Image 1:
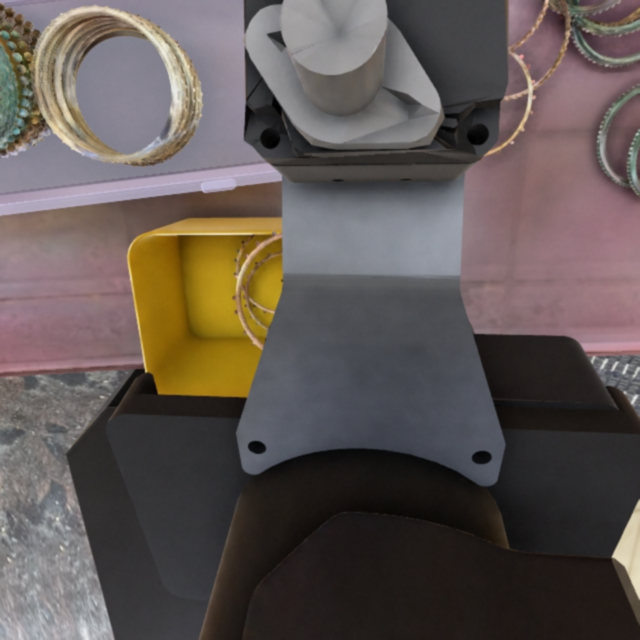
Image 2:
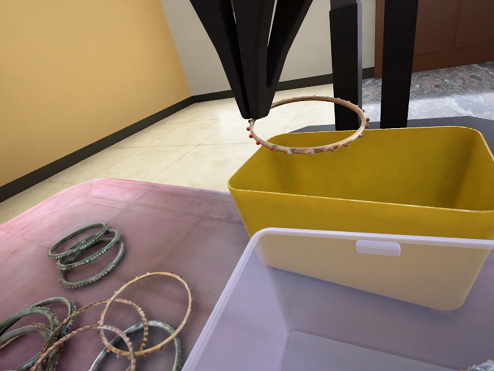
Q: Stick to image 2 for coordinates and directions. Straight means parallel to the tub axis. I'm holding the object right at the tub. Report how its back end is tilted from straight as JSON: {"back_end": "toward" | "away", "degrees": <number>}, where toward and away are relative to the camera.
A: {"back_end": "toward", "degrees": 9}

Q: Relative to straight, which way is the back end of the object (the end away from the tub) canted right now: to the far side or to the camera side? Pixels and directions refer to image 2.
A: Camera side

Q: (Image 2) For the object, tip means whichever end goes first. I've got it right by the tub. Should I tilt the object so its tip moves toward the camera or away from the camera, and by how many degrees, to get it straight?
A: Tip toward the camera, 9°

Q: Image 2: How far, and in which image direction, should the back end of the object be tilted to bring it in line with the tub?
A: 7° to the left

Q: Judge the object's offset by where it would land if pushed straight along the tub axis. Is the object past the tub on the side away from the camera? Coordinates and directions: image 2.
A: No

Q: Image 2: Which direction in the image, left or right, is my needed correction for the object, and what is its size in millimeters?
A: Right, 19 mm

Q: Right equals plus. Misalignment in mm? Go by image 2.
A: -19 mm
